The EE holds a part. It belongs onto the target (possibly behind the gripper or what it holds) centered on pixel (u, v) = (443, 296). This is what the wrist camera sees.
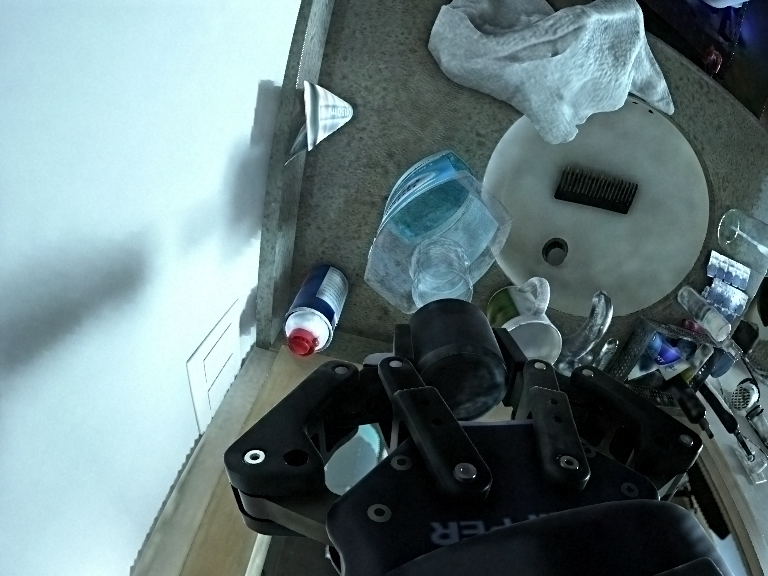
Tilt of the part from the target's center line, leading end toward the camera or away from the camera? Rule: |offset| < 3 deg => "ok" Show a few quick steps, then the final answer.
Leading end at x=447, y=336
30 mm back along its center line: x=456, y=371
If it were straight, that would be at x=452, y=377
The difference has a component of 4.9 px toward the camera
At about 1.73 px/mm, that's 4.9 / 1.73 = 2.8 mm
Its rear end leans asin(2.8 / 30) = 5° that way, so its leading end points away from the camera
Answer: away

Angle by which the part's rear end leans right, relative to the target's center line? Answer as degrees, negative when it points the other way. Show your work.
Leading end at x=447, y=336
30 mm back along its center line: x=456, y=371
If it were straight, that would be at x=452, y=377
The difference has a component of 4.9 px right
At about 2.36 px/mm, that's 4.9 / 2.36 = 2.1 mm
Its rear end leans asin(2.1 / 30) = 4° that way, so its leading end points left
Answer: 4

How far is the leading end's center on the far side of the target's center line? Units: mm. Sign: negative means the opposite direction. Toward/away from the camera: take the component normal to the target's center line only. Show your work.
Leading end at x=447, y=336, target at x=443, y=296
Gap along the axis ≈ 39.0 mm
Pushed straight on, it lands at x=443, y=296
Its miss has a component of 0.3 px away from the camera
Scale that way ≈ 1.48 px/mm
Offset = 0.3 / 1.48 = 0.2 mm
Answer: 0.2

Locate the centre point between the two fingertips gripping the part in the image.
x=448, y=342

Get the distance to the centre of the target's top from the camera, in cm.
21.0 cm

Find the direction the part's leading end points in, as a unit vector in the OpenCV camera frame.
[0.03, -0.38, 0.92]
